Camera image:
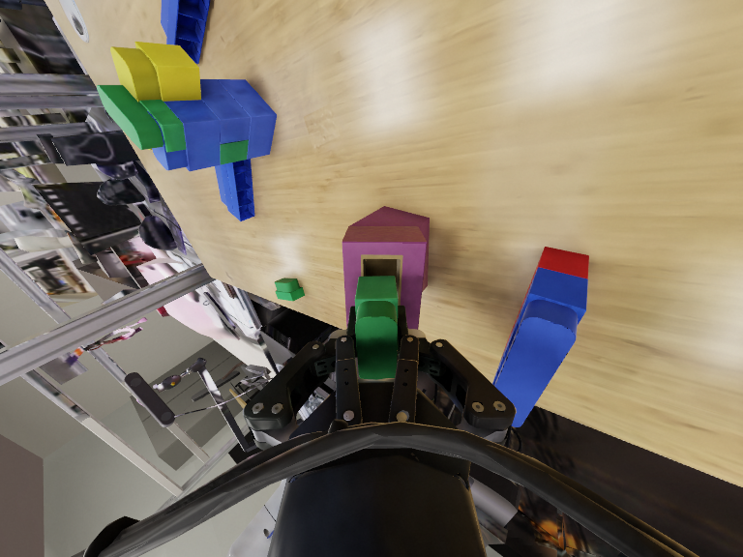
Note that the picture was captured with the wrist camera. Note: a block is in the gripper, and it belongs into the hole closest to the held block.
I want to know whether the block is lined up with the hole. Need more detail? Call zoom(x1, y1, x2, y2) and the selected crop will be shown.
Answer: zoom(330, 220, 480, 370)
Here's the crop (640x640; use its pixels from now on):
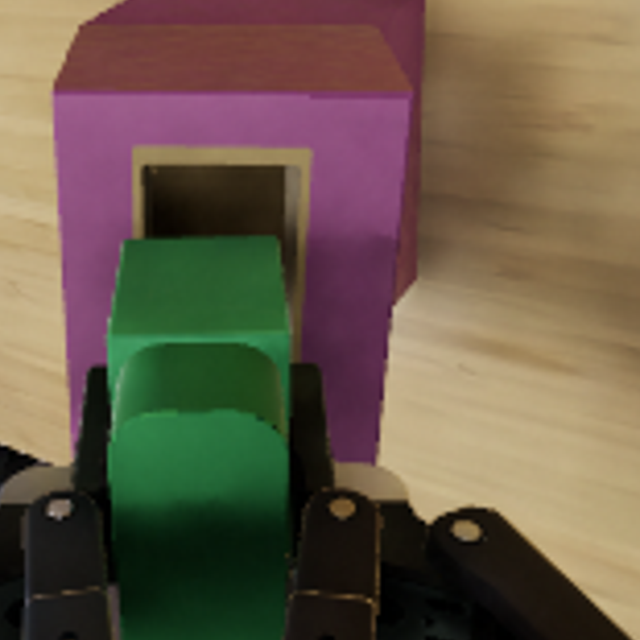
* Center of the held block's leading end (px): (203,370)
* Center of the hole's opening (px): (218,303)
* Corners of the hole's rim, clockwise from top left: (141,164), (301,165), (287,427), (146,425)
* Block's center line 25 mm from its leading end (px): (202,441)
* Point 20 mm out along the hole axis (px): (220,353)
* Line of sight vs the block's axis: 32.8°
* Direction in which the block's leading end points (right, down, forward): [0.03, -0.44, 0.90]
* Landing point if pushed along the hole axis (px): (203,352)
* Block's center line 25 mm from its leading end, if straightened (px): (202,441)

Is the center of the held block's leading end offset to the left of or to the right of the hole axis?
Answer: Left

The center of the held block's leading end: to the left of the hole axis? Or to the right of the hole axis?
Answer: Left

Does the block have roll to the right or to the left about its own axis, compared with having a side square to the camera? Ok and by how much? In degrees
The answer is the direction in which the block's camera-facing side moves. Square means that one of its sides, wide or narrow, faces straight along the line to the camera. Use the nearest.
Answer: Left, 1.7°

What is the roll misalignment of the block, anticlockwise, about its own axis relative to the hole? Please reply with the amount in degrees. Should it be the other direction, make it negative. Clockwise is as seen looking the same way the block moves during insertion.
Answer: 1.6

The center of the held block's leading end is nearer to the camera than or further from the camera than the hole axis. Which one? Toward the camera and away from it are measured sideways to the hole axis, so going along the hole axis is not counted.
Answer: Further

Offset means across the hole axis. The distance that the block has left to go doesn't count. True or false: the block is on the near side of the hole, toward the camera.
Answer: False
